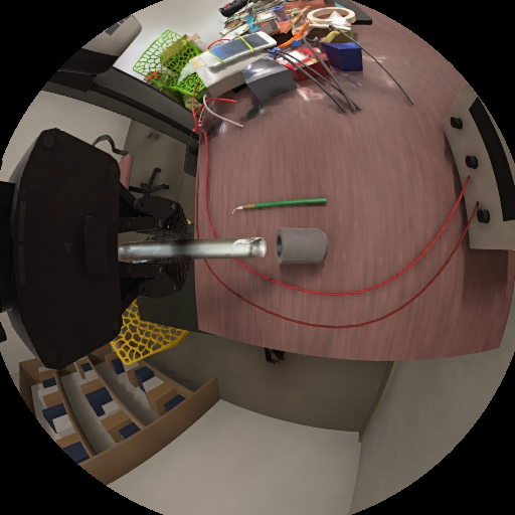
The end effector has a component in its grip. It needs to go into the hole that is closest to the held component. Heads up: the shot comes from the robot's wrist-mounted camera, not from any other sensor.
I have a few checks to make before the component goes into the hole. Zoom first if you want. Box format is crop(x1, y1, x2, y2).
crop(180, 190, 290, 300)
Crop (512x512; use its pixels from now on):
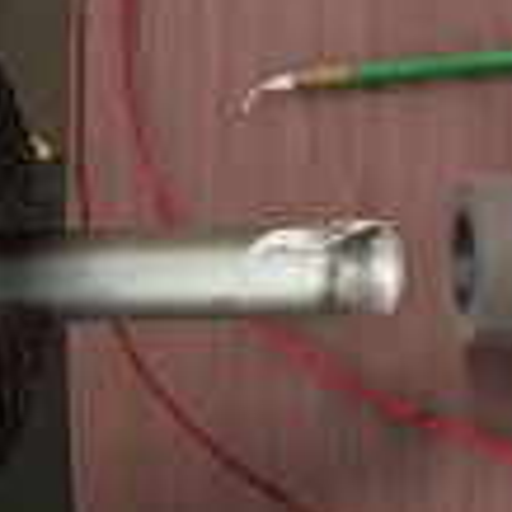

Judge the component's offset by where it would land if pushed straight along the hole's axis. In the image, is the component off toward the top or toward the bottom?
Bottom

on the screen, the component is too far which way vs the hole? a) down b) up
a

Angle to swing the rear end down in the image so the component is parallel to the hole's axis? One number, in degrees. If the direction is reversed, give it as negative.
0

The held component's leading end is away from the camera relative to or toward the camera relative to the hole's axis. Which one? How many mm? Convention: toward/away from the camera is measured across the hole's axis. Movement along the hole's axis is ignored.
Unclear from this view: probably between 19.0 mm toward and 1.0 mm away. I'd look again from closer, or from another side.
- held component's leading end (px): [396, 269]
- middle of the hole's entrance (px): [462, 260]
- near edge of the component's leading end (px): [404, 269]
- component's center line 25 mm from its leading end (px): [288, 270]
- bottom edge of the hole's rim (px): [462, 306]
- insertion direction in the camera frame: [0.99, -0.02, 0.12]
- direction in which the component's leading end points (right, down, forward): [0.99, -0.02, 0.14]
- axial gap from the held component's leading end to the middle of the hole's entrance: 18.1 mm
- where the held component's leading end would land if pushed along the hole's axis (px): [472, 268]
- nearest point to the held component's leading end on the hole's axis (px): [389, 260]
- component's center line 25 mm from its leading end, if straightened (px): [288, 270]
